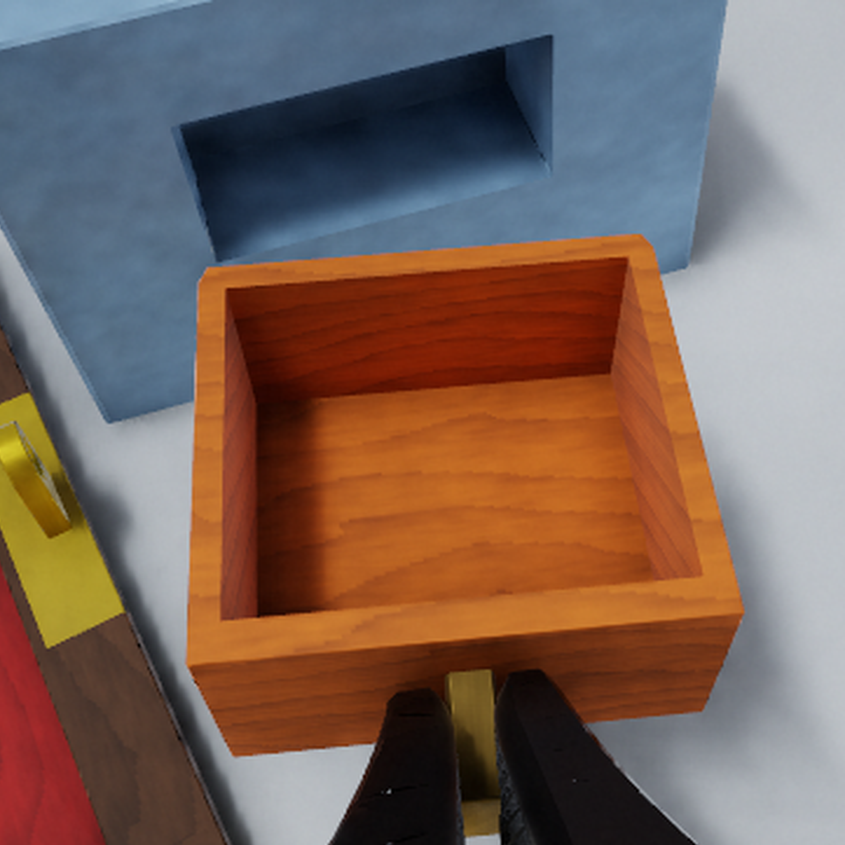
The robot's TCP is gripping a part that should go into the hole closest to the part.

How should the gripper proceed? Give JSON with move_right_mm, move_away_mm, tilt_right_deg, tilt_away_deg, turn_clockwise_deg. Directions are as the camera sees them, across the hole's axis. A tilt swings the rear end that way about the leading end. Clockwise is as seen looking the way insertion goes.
{"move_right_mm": 1.0, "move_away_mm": 6.0, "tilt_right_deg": 11, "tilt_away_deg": 2, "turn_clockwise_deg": -3}
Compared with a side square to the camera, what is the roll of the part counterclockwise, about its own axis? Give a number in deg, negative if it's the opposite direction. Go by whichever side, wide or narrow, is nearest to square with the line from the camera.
-2
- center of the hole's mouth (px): (376, 153)
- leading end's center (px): (429, 314)
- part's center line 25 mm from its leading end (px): (446, 479)
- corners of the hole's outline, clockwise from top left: (169, 127), (553, 33), (552, 176), (216, 263)
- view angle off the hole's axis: 43°
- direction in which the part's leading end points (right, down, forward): [-0.10, -0.83, 0.54]
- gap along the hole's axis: 37.3 mm
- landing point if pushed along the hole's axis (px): (359, 126)
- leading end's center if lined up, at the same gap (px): (446, 339)
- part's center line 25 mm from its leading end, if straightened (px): (487, 471)
